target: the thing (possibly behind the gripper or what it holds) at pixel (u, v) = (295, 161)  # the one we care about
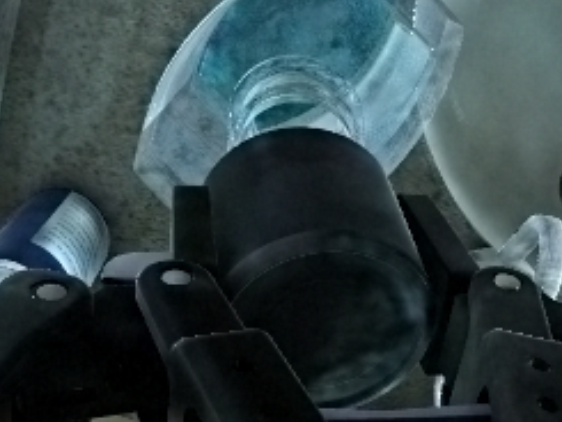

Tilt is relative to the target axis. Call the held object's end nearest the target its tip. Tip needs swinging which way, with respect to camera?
Away from the camera.

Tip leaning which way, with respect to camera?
Toward the camera.

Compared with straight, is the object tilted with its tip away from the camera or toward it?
It's tilted with its tip toward the camera.

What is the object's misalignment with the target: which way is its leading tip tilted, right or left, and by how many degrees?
Left, 8 degrees
